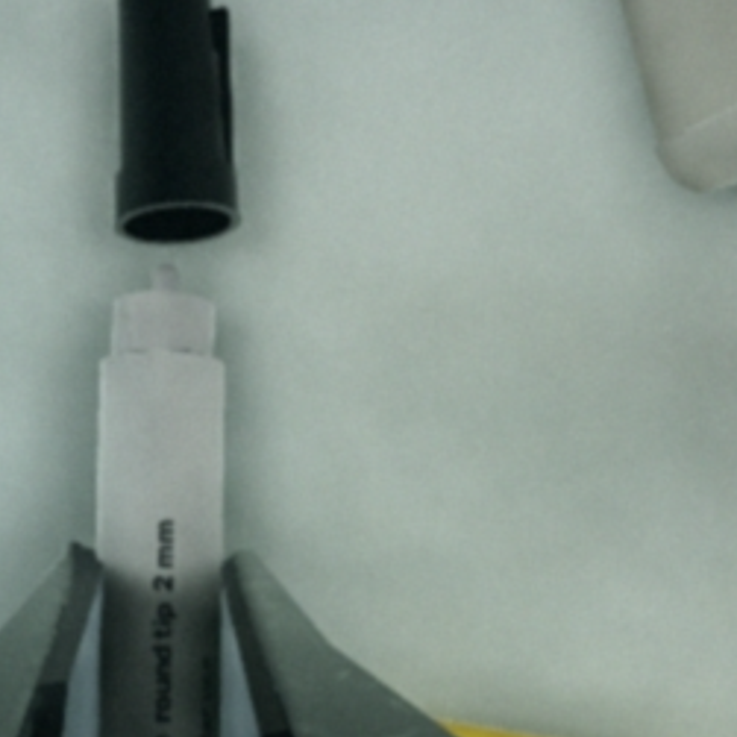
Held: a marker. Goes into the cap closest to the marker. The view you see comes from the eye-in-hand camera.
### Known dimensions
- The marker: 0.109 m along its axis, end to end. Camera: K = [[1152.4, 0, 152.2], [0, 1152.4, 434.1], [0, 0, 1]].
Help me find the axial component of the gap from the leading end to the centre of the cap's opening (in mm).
5.2 mm
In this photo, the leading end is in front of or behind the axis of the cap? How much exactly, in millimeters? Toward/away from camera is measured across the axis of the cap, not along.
Behind, 0.1 mm
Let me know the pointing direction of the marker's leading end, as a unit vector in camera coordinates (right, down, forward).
[0.02, -0.99, 0.16]
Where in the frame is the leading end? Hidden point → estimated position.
(166, 265)
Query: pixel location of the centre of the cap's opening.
(177, 224)
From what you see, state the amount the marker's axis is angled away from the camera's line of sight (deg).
73 degrees
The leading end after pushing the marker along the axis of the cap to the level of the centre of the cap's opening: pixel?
(164, 225)
